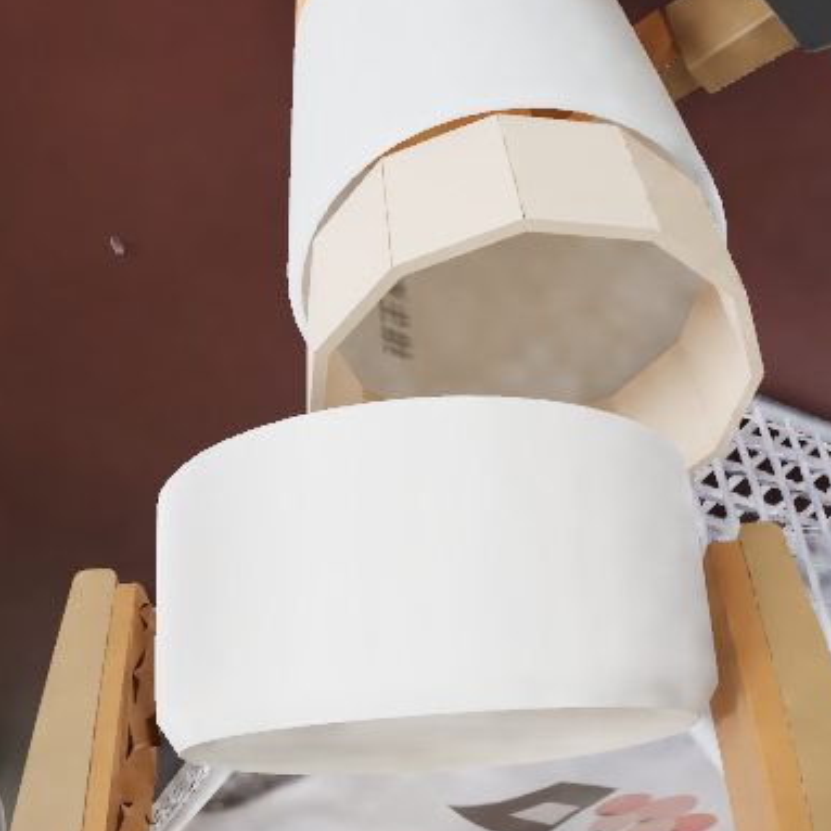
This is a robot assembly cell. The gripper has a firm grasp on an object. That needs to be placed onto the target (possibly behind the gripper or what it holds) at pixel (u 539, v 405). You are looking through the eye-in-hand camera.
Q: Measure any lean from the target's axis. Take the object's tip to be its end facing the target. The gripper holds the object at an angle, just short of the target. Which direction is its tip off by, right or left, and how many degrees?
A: Right, 3 degrees

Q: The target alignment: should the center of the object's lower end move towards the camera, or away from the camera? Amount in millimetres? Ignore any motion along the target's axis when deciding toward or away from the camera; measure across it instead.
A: Towards, 1.6 mm

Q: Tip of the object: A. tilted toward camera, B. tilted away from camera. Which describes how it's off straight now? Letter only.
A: A

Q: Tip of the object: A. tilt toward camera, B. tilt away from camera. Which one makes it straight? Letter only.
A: B
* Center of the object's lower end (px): [424, 510]
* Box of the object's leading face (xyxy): [160, 395, 686, 580]
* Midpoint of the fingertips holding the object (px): [429, 597]
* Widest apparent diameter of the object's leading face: 528 px
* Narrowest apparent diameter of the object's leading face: 181 px
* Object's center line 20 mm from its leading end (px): [438, 714]
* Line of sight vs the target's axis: 48 degrees
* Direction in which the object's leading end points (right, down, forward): [-0.06, -0.93, 0.36]
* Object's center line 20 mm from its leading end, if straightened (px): [441, 693]
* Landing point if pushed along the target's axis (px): [416, 434]
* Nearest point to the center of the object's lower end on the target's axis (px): [554, 480]
